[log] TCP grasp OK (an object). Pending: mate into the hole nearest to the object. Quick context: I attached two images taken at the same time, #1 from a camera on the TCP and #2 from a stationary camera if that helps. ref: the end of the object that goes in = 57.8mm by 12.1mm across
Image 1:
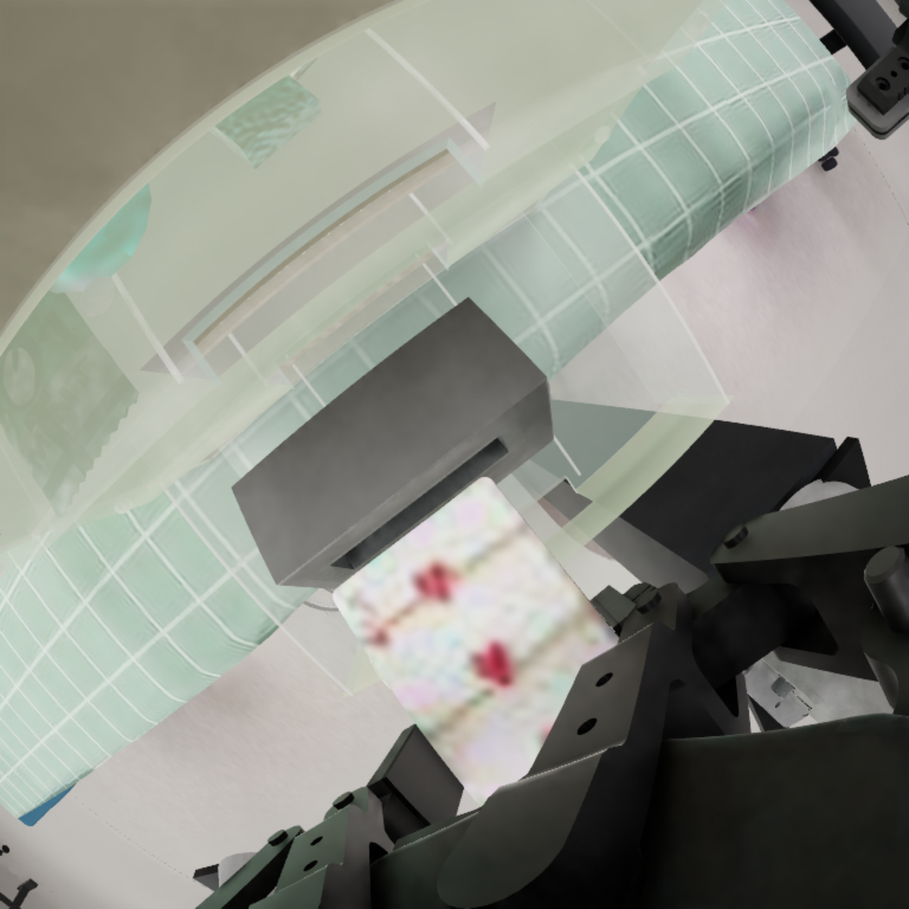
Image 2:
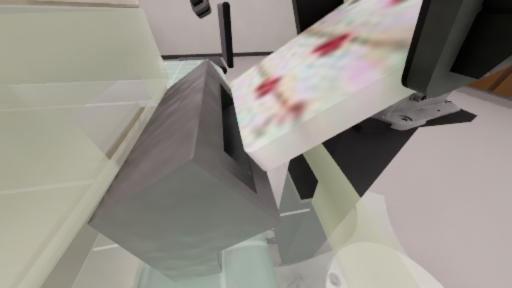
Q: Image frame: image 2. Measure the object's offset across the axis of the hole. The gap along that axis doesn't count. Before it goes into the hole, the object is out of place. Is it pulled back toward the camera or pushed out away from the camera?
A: Pulled back
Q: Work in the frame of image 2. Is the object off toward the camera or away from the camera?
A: toward the camera
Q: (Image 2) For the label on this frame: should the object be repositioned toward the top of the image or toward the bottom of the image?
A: Top
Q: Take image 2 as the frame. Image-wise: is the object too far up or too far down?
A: Too far down
